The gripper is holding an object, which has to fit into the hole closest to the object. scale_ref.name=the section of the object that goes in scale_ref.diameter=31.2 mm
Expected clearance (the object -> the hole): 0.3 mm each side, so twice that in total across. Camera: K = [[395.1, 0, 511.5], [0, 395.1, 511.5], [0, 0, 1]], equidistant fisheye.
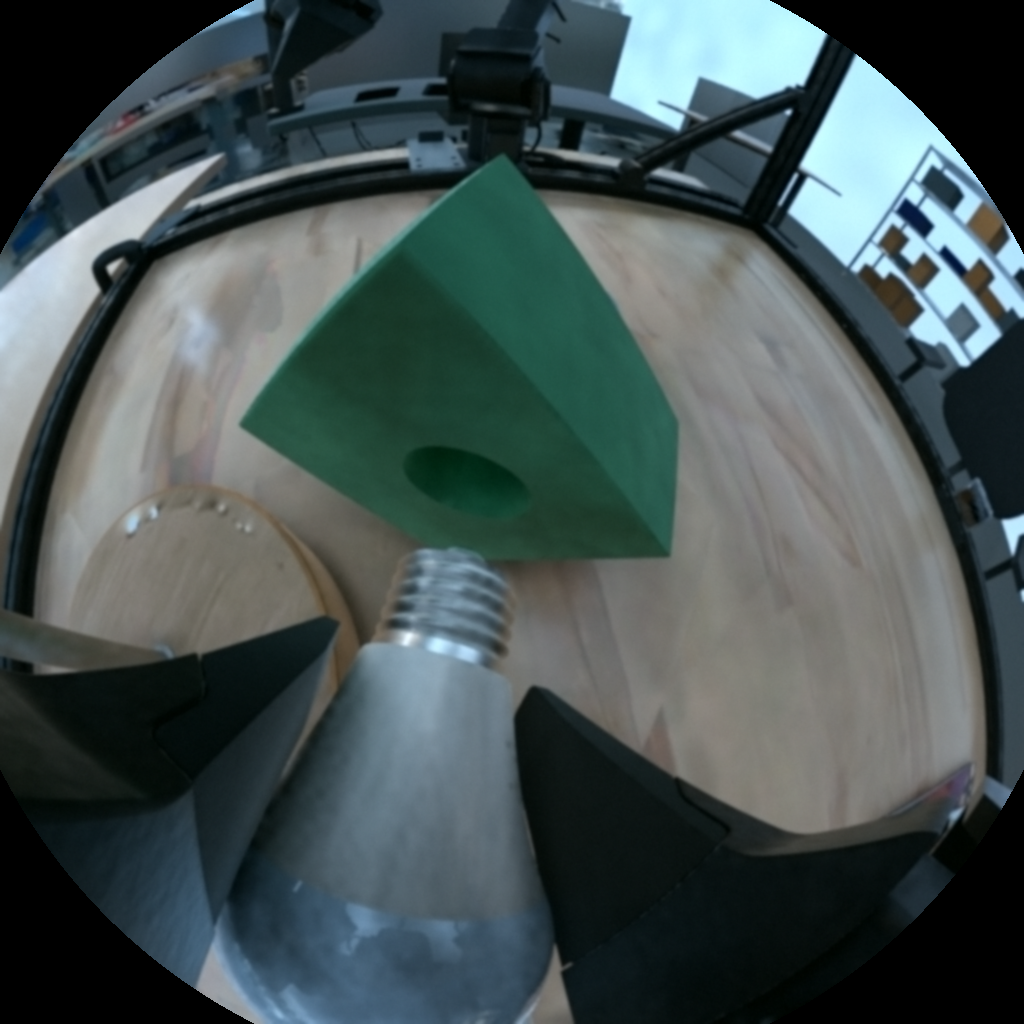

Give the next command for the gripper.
Tilt the object's tail end 2.2 degrees left and 14.4 degrees to the far side, pivoting on its leading end. Move the object 5 mm left and 1 mm to the near side. Then slide it straight in.
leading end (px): (465, 554)
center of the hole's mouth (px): (465, 486)
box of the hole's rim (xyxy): [402, 446, 531, 518]
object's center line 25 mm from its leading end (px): (437, 660)
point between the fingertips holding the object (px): (429, 686)
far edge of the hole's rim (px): (458, 510)
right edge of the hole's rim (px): (529, 508)
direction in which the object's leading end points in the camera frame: [0.15, -0.77, 0.61]
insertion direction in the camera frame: [0.25, -0.88, 0.41]
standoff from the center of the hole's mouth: 15 mm
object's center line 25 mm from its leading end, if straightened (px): (431, 662)
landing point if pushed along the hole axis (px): (484, 494)
